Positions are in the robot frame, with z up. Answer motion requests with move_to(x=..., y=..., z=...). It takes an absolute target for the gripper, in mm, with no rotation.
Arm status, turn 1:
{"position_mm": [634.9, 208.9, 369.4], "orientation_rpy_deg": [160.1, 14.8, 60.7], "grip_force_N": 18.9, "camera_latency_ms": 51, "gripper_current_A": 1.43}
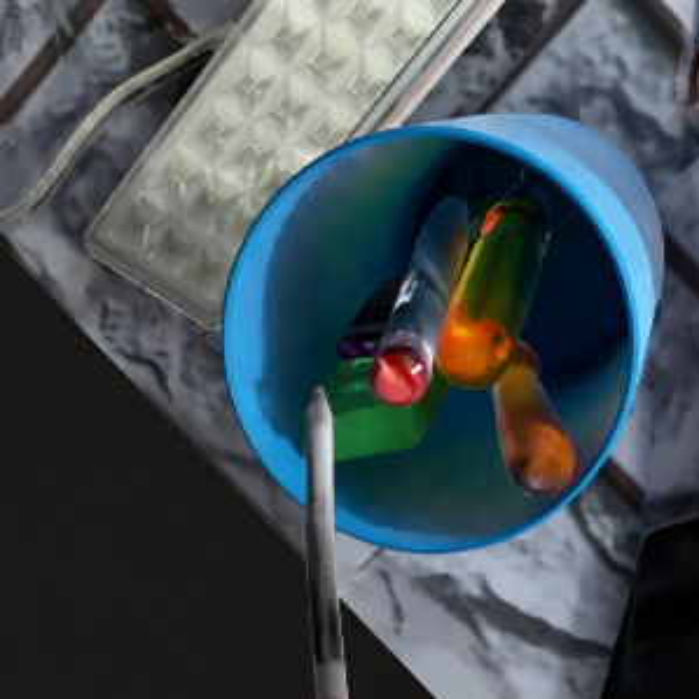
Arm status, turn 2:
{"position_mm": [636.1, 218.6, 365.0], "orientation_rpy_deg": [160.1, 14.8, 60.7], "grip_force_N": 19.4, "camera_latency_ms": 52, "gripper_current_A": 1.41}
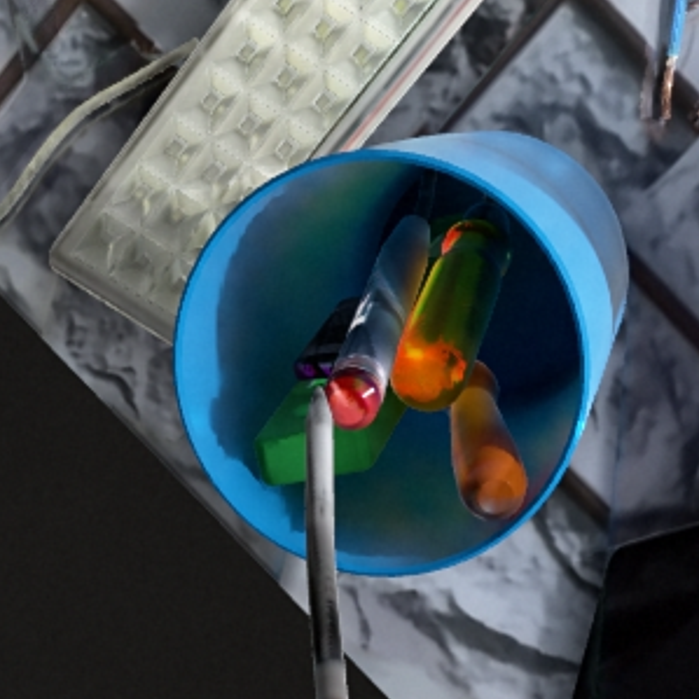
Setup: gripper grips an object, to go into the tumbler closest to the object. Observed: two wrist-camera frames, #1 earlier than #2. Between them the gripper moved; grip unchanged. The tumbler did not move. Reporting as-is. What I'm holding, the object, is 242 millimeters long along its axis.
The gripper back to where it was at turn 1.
move_to(x=634.9, y=208.9, z=369.4)

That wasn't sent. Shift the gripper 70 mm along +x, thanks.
move_to(x=706.1, y=218.6, z=365.0)
